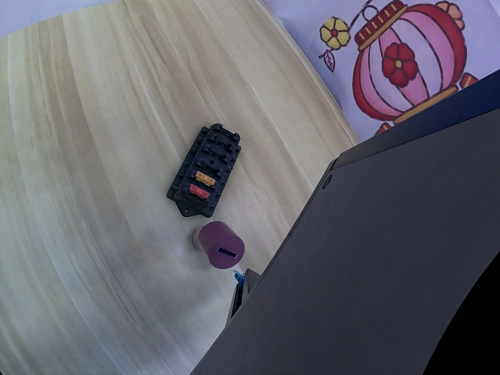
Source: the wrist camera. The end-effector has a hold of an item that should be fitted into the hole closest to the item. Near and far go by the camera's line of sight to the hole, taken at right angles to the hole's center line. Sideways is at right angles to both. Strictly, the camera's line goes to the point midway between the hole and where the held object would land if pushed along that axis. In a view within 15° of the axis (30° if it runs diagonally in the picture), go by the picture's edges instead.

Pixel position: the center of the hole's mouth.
[227, 252]
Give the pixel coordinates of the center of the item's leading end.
[240, 272]
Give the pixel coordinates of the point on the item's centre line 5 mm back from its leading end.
[242, 275]
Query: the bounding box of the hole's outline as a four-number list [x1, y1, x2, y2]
[217, 247, 236, 258]
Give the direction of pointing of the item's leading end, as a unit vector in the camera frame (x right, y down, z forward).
[-0.43, -0.24, 0.87]
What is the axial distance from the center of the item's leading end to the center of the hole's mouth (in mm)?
30.0 mm
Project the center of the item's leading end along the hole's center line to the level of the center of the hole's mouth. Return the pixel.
[224, 253]
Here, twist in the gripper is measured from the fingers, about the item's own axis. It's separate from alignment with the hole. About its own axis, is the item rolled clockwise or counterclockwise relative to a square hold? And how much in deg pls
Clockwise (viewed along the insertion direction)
counterclockwise, 2°
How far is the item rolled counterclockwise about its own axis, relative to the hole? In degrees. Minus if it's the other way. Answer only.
3
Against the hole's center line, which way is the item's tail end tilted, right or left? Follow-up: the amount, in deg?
0°
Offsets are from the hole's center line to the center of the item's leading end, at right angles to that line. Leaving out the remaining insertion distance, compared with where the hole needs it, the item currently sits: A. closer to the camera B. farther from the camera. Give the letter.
A
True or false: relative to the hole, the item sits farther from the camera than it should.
False
